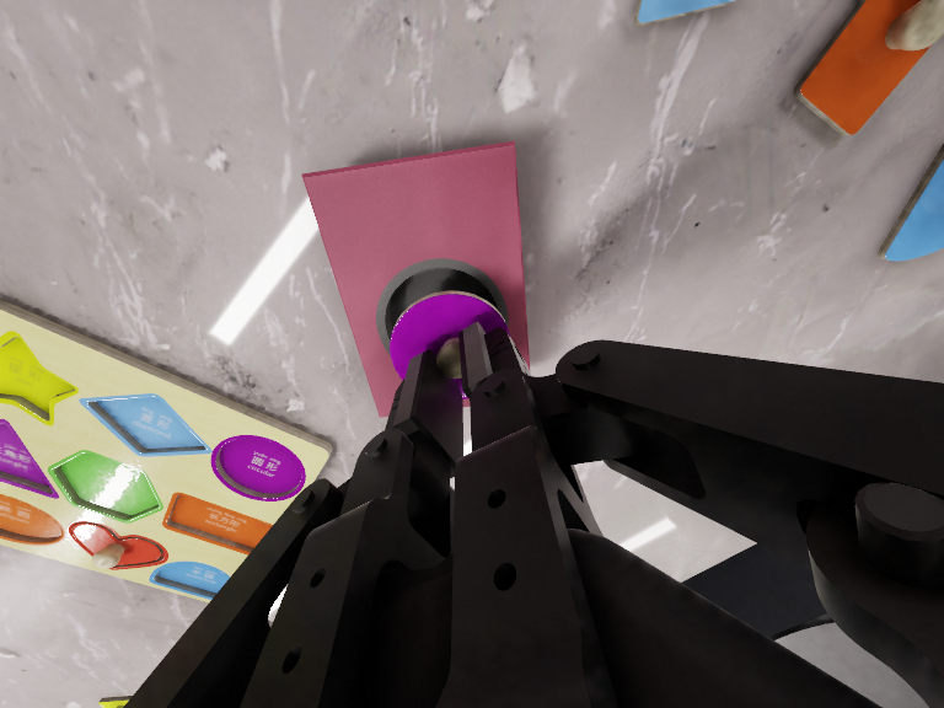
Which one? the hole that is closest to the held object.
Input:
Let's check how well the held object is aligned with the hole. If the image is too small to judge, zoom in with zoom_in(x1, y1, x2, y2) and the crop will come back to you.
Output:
zoom_in(300, 220, 570, 490)
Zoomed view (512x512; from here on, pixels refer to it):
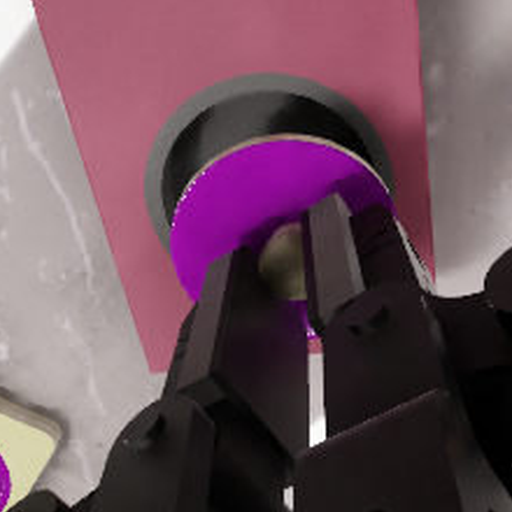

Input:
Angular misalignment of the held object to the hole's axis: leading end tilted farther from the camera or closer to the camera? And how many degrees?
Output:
2 degrees closer

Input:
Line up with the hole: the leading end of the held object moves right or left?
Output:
left

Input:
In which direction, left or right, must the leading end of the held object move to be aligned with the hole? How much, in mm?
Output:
4 mm left

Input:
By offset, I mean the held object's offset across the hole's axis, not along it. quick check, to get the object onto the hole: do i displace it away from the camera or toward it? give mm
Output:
toward the camera, 4 mm

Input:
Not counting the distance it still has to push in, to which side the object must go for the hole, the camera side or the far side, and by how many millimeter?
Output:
To the camera side, 4 mm.

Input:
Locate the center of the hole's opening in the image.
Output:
(270, 199)

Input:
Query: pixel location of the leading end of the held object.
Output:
(287, 240)

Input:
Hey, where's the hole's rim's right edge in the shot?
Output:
(377, 211)

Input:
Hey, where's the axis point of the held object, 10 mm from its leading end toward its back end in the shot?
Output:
(288, 268)

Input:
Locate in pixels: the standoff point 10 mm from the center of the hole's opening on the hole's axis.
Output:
(267, 219)

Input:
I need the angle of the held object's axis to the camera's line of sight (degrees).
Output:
29

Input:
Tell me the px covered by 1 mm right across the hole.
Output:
5.1

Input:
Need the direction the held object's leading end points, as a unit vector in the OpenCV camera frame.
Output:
[-0.07, -0.50, 0.86]

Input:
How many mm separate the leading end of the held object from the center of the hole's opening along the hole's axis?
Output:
10 mm
